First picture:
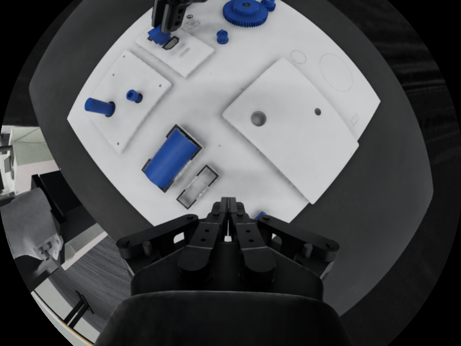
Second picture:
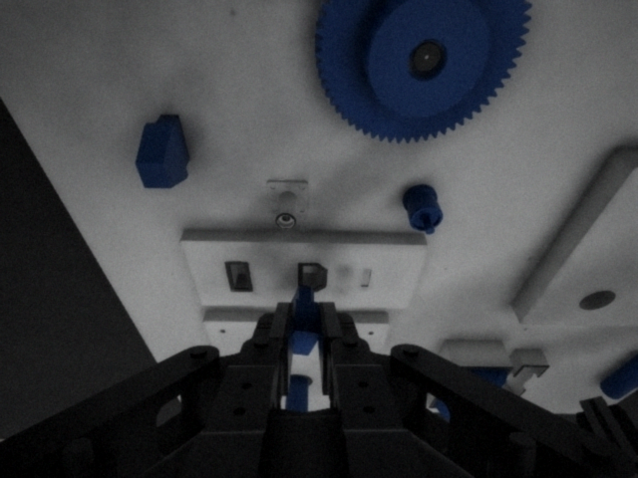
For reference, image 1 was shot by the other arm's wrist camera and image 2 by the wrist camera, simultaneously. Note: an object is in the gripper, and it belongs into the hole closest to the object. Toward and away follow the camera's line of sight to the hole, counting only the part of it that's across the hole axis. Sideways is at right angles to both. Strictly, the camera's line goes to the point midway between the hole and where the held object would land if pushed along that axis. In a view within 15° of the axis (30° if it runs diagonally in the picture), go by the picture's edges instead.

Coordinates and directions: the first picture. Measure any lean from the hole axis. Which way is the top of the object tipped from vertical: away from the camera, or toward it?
toward

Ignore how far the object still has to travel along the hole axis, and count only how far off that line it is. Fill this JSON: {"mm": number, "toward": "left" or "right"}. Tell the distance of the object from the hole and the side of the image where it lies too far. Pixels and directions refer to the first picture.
{"mm": 5.0, "toward": "left"}

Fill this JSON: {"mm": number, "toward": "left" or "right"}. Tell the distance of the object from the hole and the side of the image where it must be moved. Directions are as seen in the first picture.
{"mm": 5.0, "toward": "right"}

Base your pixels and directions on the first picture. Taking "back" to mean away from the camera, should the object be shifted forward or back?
forward

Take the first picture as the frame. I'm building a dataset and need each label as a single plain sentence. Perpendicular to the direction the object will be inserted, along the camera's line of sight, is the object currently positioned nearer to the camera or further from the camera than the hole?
It is positioned further from the camera.
